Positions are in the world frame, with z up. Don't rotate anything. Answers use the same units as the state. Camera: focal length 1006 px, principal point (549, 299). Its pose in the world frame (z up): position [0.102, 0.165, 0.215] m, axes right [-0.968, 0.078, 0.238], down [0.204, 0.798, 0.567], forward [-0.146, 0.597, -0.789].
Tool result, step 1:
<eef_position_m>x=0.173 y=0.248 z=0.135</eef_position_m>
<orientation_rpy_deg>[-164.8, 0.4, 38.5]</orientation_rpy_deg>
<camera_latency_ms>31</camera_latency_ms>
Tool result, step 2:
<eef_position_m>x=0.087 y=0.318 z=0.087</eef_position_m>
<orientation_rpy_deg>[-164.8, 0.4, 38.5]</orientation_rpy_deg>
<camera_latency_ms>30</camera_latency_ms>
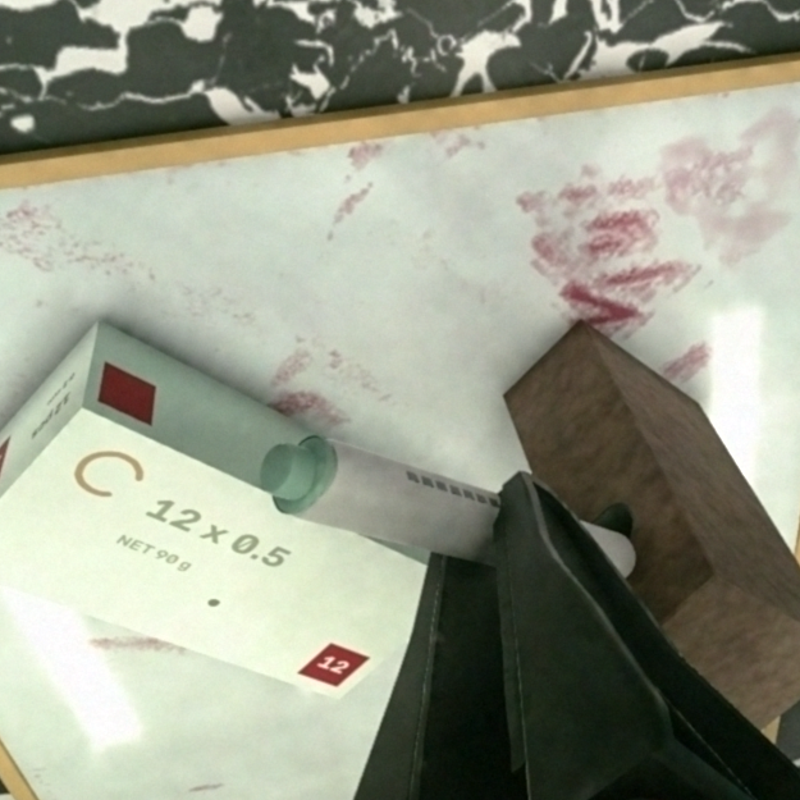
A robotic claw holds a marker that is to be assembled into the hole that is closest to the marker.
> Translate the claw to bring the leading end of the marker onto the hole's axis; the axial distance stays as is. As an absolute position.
x=0.087 y=0.318 z=0.077
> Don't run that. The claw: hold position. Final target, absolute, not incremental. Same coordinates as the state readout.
x=0.087 y=0.318 z=0.087
